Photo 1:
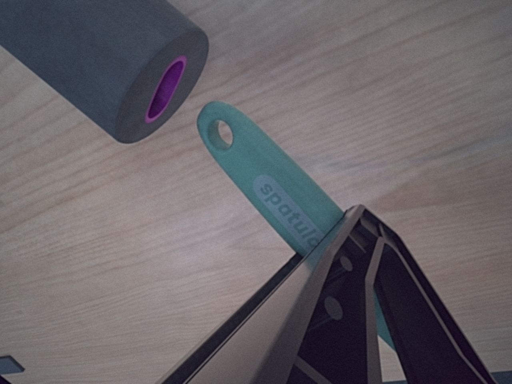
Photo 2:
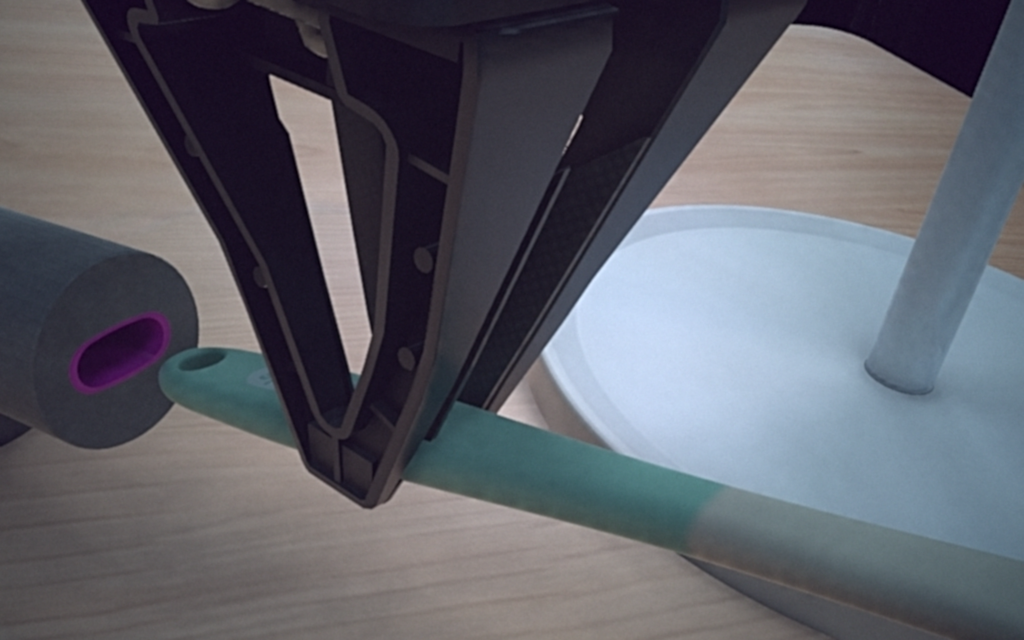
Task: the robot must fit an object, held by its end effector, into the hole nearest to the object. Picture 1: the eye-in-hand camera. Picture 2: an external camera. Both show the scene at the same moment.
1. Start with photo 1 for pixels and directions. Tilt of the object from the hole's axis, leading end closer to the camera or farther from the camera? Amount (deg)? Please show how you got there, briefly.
If it were straight, the object would be seen about 75° from end-on
It's seen about 71° from end-on
Its tail end leans 75 - 71 = 4° closer to the camera, so its leading end points farther from the camera
=> farther, 4°

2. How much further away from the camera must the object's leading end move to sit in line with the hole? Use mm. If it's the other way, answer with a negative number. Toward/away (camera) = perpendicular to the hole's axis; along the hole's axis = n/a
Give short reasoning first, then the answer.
Photo 1: leading end at (203, 108), hole at (165, 91)
Photo 2: leading end at (175, 367), hole at (121, 352)
Let g be the gap along the axis, d the offset away from photo 1's camera, and s the offset downward in photo 1
s ≈ -2.6 mm
In photo 1 it looks 9.6 mm out along the axis: 0.94 g + 0.35 d + 0.01 s = 9.6
In photo 2 it looks -0.8 mm across the axis (down is positive): 0.99 d + 0.14 s = -0.8
Solving: g = 10.4 mm, d = -0.4 mm
=> 0.4

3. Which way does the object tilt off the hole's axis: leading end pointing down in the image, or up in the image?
up
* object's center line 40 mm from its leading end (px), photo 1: (312, 225)
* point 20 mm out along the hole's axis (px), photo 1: (226, 141)
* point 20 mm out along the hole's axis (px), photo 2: (202, 383)
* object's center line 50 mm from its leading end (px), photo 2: (386, 426)
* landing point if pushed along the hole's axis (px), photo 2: (134, 351)
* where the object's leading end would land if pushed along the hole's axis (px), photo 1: (171, 82)
